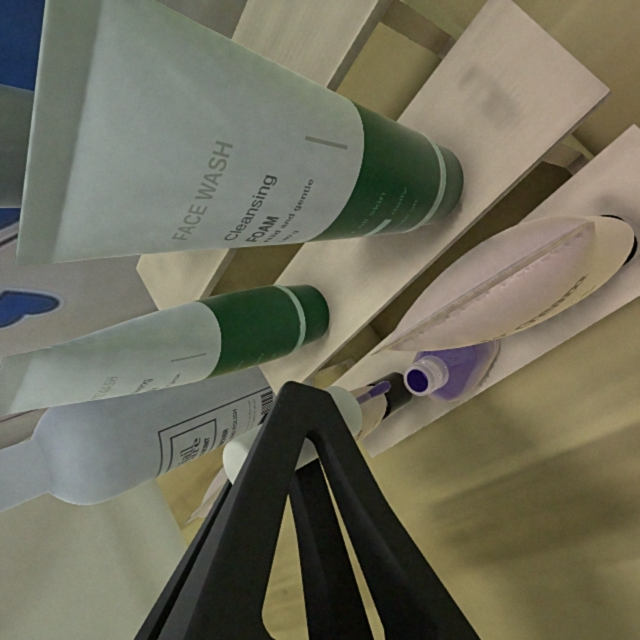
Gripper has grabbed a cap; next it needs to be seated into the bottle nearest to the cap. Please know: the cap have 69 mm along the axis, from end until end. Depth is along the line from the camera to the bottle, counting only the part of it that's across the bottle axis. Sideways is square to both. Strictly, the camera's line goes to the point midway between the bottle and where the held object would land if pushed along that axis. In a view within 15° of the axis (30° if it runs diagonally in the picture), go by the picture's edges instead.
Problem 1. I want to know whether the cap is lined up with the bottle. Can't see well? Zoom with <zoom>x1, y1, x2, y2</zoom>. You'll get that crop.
<zoom>340, 320, 460, 440</zoom>
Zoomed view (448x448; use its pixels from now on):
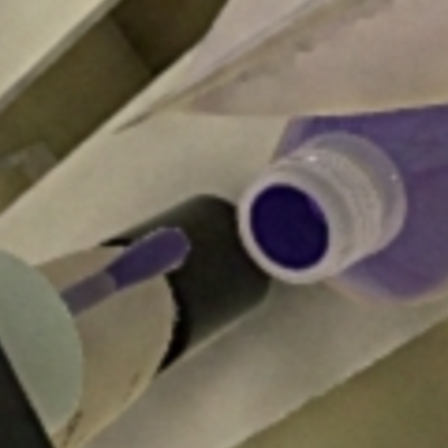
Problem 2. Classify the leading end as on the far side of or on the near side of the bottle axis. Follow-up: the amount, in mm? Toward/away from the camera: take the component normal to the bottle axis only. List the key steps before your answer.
Leading end at [176, 242], bottle at [287, 227]
Gap along the axis ≈ 13.8 mm
Pushed straight in, it lands at [248, 203]
Its miss has a component of 21.2 px to the far side
Scale that way ≈ 8.03 px/mm
Offset = 21.2 / 8.03 = 2.6 mm
=> far side, 2.6 mm
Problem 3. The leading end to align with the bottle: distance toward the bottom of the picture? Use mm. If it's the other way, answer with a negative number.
4.1
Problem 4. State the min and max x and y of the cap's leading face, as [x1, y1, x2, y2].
[158, 223, 194, 262]
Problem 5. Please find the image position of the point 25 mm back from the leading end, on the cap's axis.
[20, 330]
